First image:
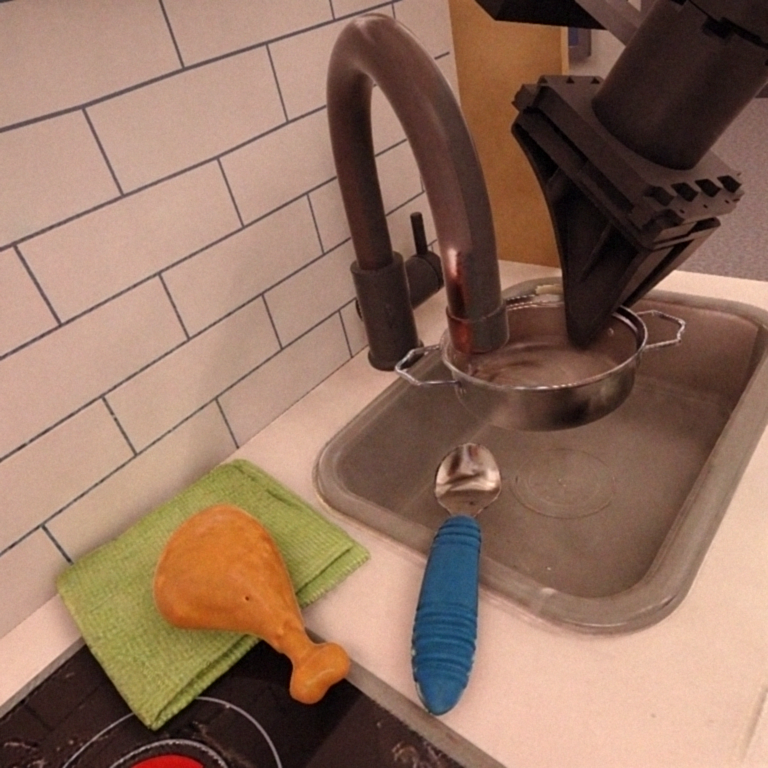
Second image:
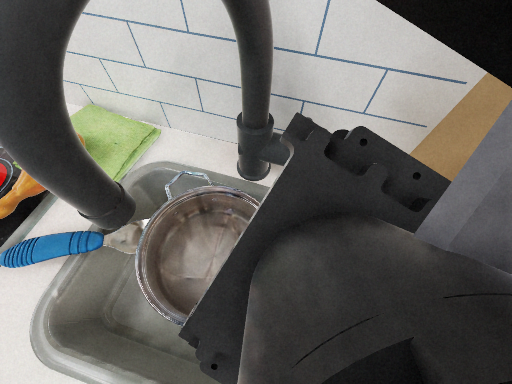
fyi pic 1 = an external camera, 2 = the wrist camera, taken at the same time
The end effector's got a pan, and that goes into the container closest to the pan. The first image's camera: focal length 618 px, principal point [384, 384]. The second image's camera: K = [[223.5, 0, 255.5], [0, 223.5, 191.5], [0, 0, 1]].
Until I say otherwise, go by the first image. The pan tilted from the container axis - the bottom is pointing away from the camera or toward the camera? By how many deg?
Toward, 5°
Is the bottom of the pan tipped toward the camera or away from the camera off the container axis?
Toward
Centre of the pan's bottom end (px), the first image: [541, 386]
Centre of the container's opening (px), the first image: [558, 391]
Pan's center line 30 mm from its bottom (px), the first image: [538, 336]
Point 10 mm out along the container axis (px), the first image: [557, 376]
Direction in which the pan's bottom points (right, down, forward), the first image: [0.18, 0.85, 0.50]
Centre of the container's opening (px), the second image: [216, 268]
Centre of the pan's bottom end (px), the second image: [214, 257]
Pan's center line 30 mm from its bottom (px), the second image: [212, 246]
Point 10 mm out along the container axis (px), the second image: [214, 265]
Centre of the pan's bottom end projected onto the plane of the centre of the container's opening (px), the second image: [215, 258]
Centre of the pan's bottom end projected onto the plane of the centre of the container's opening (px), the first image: [542, 392]
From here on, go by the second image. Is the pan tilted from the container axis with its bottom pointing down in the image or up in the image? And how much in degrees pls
Down, 1°
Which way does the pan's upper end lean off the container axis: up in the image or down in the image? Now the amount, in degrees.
Up, 1°
